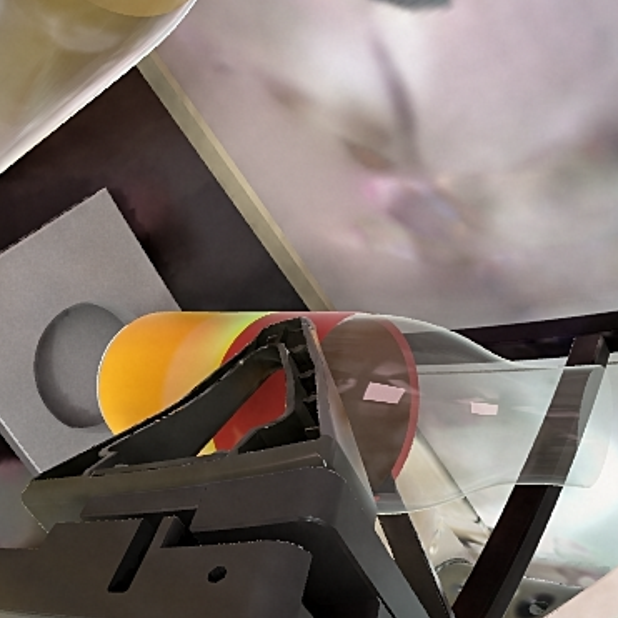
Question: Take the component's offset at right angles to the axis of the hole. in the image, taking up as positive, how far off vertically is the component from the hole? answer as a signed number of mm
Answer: -3.3 mm
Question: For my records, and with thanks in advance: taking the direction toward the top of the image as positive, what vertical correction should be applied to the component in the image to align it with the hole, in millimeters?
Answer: +3.3 mm
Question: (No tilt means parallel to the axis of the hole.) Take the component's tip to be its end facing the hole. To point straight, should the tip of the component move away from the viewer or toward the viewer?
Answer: away
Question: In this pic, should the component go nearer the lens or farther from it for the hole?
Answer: Nearer
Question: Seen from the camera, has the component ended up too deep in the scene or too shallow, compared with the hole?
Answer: Too deep
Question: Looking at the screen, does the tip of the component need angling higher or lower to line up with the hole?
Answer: Lower
